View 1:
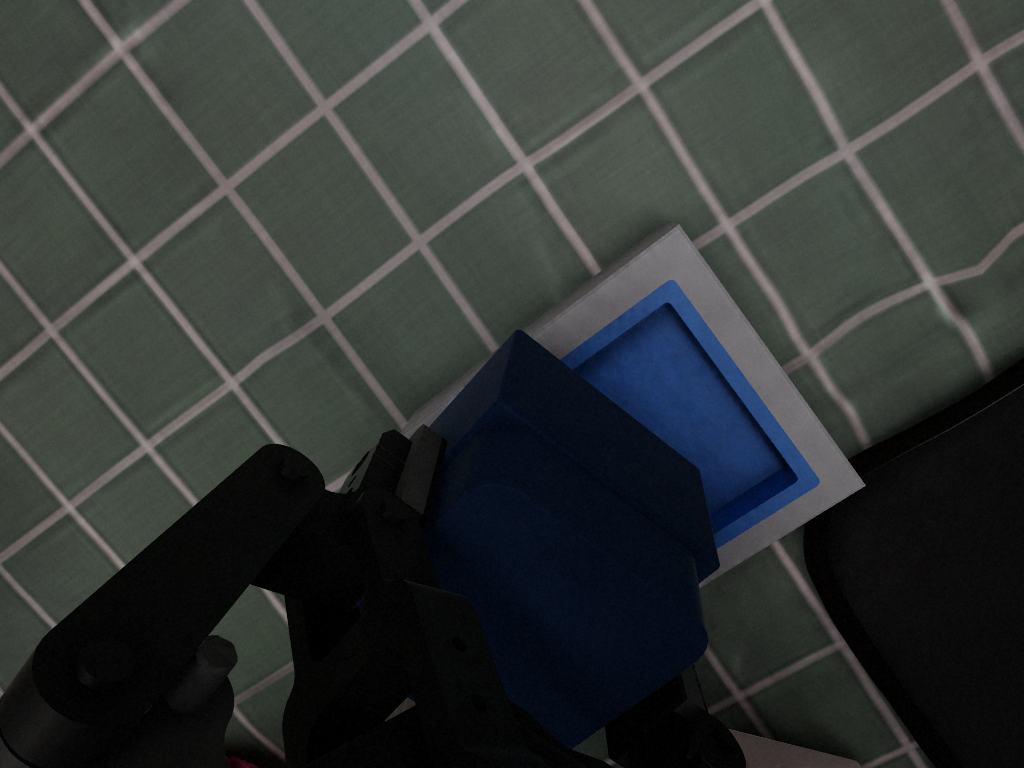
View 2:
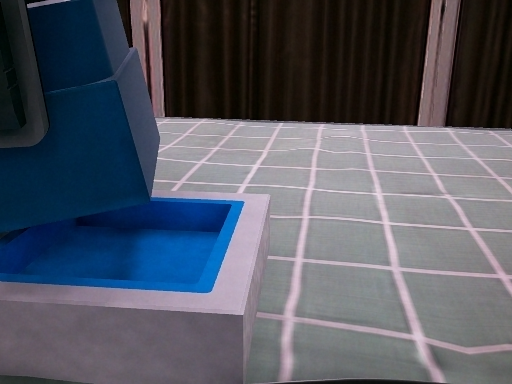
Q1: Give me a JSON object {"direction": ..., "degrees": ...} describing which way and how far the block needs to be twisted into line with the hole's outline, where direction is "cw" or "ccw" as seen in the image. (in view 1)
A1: {"direction": "cw", "degrees": 12}

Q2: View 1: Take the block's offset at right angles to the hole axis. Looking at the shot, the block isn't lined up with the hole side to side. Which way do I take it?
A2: Right

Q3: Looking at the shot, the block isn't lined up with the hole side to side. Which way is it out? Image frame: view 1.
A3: Left

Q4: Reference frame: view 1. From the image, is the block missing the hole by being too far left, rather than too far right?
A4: Yes

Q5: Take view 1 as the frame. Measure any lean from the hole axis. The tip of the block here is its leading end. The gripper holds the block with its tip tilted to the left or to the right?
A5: The tip is tilted to the right.

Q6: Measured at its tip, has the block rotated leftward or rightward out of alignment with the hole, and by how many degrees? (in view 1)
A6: Rightward, 3°

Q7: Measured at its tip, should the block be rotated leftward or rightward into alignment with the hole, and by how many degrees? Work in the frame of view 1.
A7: Leftward, 3°

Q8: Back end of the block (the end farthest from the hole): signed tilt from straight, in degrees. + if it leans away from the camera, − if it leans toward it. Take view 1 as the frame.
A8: 12°
